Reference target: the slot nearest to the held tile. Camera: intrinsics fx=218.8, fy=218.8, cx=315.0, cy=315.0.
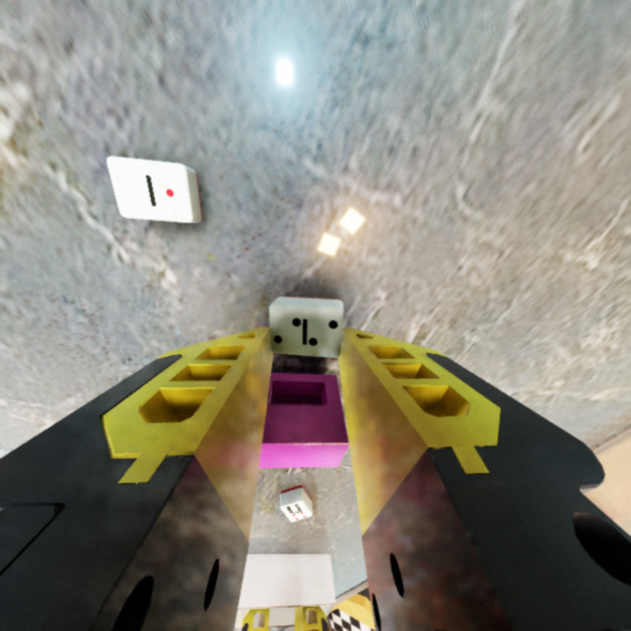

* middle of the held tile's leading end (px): (307, 349)
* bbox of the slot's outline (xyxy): [269, 380, 327, 405]
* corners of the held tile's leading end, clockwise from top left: (278, 340), (340, 344), (339, 359), (270, 354)
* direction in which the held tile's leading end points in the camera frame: [-0.03, 0.95, 0.32]
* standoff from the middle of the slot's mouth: 34.1 mm
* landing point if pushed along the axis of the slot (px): (299, 395)
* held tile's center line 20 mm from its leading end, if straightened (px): (313, 312)
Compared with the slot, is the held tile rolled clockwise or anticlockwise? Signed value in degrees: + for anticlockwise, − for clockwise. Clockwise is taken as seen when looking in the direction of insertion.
-12
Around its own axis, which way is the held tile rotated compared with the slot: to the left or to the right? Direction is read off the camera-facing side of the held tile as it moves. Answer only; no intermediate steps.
left
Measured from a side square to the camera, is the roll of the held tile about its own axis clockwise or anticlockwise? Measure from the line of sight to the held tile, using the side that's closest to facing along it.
clockwise
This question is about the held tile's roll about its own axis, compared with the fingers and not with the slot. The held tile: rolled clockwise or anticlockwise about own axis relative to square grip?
clockwise
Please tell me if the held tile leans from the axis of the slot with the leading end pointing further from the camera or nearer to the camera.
nearer
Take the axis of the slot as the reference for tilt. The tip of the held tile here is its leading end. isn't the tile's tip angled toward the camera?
yes
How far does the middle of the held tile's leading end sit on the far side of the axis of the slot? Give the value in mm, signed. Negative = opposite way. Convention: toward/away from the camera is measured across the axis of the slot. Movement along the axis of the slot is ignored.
-1.8
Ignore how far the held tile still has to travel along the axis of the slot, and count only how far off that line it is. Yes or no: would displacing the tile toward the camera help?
No
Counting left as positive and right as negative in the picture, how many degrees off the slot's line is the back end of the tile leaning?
8°
